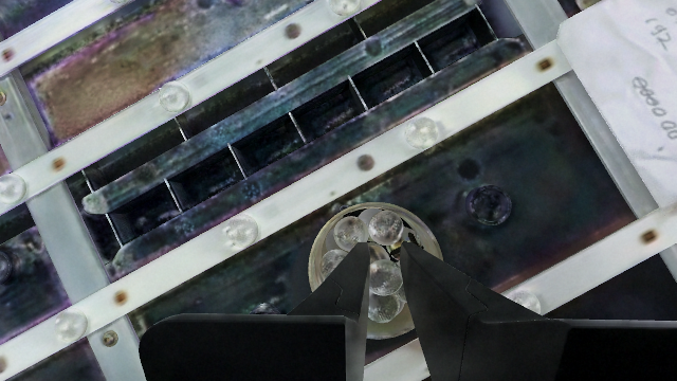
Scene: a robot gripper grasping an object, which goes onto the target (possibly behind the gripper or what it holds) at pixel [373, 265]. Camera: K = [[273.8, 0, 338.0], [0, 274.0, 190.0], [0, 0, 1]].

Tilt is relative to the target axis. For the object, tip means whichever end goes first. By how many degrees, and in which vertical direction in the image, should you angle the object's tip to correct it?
18° down

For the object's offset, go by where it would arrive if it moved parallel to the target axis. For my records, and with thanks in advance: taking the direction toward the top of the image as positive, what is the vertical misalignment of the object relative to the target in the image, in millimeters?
-2.7 mm

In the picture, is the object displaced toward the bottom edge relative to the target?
Yes

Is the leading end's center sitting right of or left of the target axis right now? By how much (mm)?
3.2 mm right

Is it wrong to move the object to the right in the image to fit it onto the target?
Yes
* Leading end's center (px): [383, 276]
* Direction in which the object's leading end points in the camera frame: [0.04, -0.26, 0.96]

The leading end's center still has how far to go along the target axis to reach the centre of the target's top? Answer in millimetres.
Can't tell exactly when looking along the axis: probably 3 to 17 mm. A side view would help.
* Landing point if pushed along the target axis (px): [381, 271]
